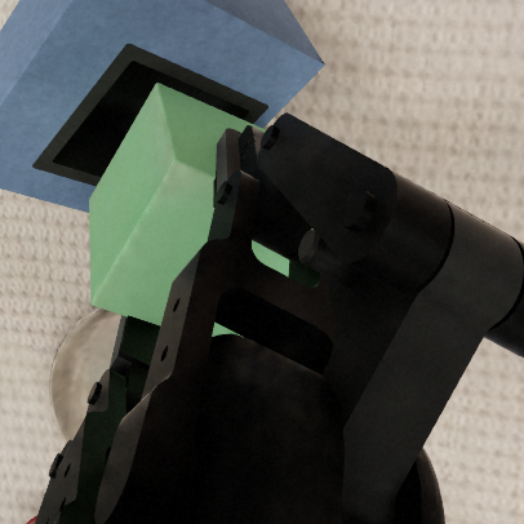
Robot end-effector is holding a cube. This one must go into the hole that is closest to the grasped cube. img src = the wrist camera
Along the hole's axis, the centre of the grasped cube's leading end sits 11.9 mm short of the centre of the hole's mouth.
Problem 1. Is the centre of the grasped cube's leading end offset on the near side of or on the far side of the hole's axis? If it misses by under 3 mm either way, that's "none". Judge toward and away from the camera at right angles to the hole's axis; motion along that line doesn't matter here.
Far side
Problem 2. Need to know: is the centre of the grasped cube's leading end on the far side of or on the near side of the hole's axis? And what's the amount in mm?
7.0 mm to the far side
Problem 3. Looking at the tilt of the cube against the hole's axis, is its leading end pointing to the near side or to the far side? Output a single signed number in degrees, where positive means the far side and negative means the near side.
17
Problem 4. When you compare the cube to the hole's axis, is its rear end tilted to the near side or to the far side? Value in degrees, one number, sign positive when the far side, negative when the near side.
-17
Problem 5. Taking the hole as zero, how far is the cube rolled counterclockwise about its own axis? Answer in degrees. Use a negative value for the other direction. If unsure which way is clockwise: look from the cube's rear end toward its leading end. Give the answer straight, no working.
5
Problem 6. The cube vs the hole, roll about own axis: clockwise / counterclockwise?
Counterclockwise
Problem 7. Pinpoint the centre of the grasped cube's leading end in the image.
(185, 168)
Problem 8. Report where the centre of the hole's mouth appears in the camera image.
(152, 136)
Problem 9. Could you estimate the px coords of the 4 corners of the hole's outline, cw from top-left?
(131, 59), (250, 111), (168, 198), (51, 161)
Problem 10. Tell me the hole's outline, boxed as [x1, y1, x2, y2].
[51, 59, 250, 198]
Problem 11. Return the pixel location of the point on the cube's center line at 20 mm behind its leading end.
(194, 202)
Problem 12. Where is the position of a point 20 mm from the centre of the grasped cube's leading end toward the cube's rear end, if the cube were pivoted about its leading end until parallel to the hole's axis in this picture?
(198, 215)
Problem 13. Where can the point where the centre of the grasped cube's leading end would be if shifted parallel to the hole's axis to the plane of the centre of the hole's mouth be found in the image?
(178, 143)
